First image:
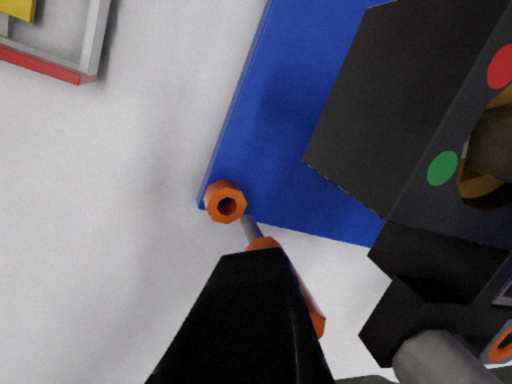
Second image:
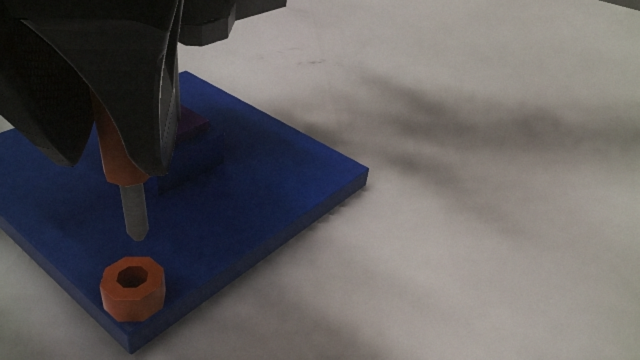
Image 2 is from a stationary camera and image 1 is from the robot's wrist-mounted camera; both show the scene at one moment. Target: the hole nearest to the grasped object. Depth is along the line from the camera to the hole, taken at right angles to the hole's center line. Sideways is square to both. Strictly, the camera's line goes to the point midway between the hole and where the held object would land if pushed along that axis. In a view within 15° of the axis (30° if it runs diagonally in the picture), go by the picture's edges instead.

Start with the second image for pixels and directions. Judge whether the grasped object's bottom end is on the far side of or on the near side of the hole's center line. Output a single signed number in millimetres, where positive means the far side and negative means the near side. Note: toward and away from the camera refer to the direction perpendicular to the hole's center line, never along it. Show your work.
The second image: leading end at (138, 238), hole at (132, 276)
The first image: leading end at (245, 217), hole at (227, 206)
Let g be the gap along the axis, d the offset away from the second image's camera, and s the offset to the right in the second image
s ≈ 3.7 mm
In the second image it looks 12.5 mm out along the axis: 0.69 g + 0.72 d - 0.01 s = 12.5
In the first image it looks 5.7 mm across the axis (right is positive): 0.95 d + 0.31 s = 5.7
Solving: g = 13.2 mm, d = 4.8 mm
Answer: 4.8
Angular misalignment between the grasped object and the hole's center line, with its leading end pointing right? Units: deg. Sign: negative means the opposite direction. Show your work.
Leading end at (138, 238)
30 mm back along its center line: (128, 167)
If it were straight, that would be at (130, 166)
The difference has a component of 1.6 px left
At about 3.45 px/mm, that's 1.6 / 3.45 = 0.5 mm
Its rear end leans asin(0.5 / 30) = 1° that way, so its leading end points right
Answer: 1
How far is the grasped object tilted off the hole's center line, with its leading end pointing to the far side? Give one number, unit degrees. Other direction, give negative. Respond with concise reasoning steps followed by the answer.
If it were straight, the grasped object would be seen about 48° from end-on
It's seen about 47° from end-on
Its rear end leans 48 - 47 = 1° to the near side, so its leading end points to the far side
Answer: 1
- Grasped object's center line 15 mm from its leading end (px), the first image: (253, 234)
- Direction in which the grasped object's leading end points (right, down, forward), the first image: [-0.27, -0.39, 0.88]
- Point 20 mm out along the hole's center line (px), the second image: (126, 234)
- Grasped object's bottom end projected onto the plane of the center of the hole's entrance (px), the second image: (142, 265)
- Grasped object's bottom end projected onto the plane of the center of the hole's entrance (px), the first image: (238, 205)
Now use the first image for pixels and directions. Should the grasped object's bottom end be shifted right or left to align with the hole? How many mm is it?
5.6 mm left
